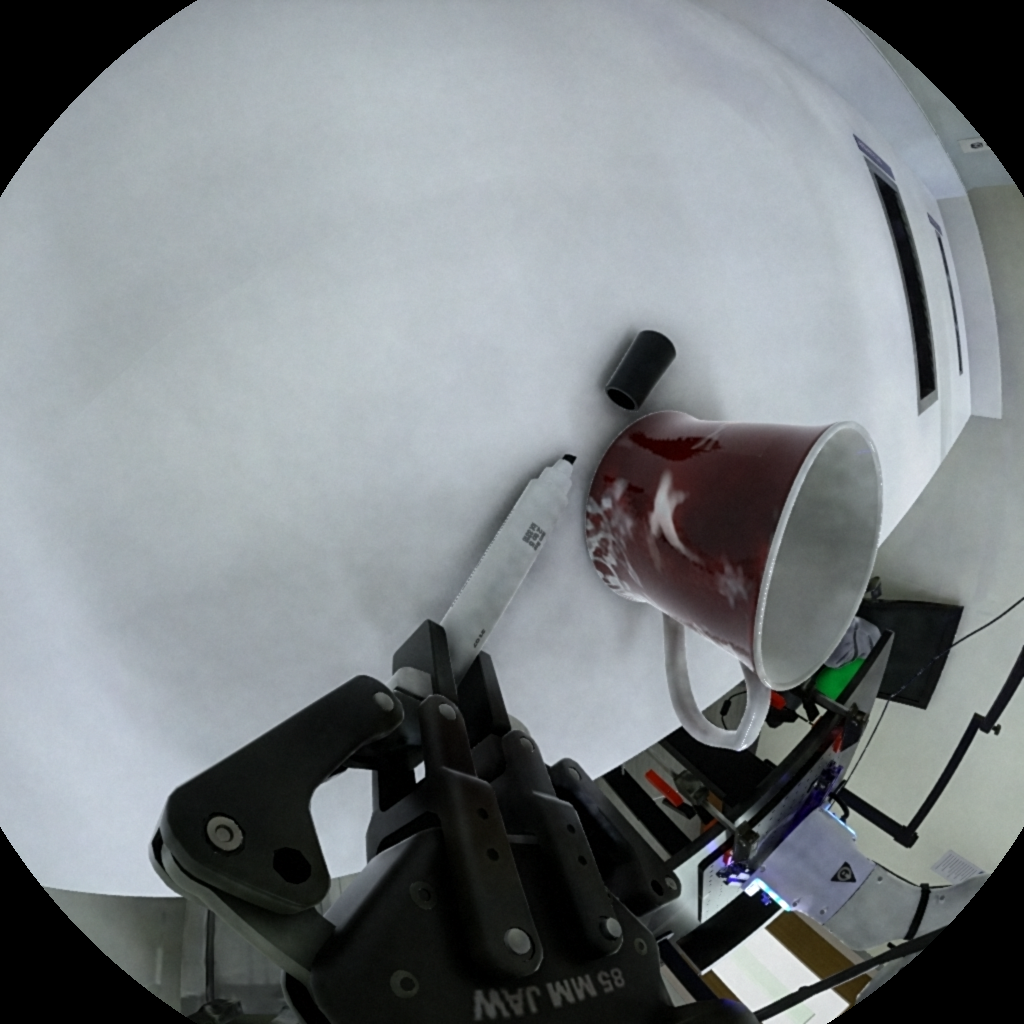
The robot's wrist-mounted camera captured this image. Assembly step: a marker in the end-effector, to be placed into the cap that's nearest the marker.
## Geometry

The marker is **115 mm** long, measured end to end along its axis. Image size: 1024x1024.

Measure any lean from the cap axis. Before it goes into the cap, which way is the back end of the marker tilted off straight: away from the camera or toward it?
The back end is tilted 15° toward the camera.
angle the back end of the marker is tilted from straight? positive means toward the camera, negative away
+15°
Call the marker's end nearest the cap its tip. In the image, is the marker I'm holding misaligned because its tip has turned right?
No
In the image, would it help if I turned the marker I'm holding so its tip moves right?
Yes
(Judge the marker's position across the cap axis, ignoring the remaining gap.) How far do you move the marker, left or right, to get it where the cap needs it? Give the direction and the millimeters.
3.5 mm right
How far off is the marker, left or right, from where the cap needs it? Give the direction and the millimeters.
3.5 mm left
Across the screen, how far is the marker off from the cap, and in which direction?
3.5 mm to the left
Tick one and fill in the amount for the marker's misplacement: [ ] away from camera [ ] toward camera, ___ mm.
Away from camera, 4.4 mm
